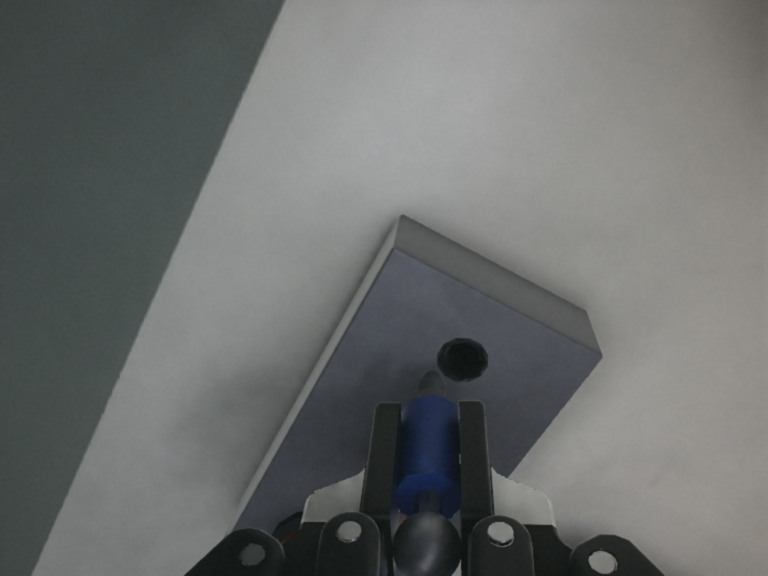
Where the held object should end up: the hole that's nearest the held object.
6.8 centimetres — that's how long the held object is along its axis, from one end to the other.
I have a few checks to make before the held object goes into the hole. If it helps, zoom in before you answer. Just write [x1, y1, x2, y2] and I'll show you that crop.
[340, 300, 530, 490]
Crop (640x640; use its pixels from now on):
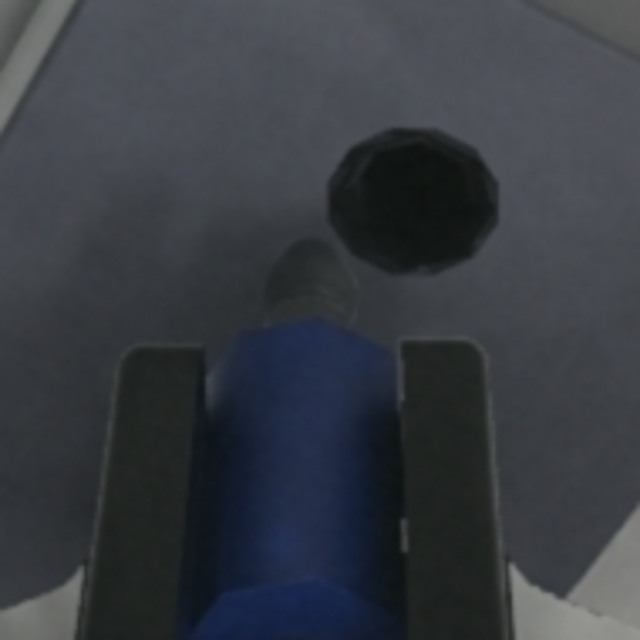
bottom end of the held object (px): (311, 259)
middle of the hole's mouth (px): (412, 202)
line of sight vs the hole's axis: 31 degrees
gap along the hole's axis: 7.6 mm
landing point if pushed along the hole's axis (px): (314, 214)
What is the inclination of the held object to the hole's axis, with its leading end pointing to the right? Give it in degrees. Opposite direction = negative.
-1
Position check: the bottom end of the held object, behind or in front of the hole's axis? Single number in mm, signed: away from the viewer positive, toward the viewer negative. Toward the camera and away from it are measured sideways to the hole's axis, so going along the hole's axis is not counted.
1.6
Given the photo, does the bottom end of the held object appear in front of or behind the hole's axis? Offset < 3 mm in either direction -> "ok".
ok
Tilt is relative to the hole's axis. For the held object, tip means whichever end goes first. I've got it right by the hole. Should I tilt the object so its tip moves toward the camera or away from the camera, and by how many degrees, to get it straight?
Tip away from the camera, 5°
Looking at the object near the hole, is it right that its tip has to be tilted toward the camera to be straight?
No
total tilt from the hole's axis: 6 degrees
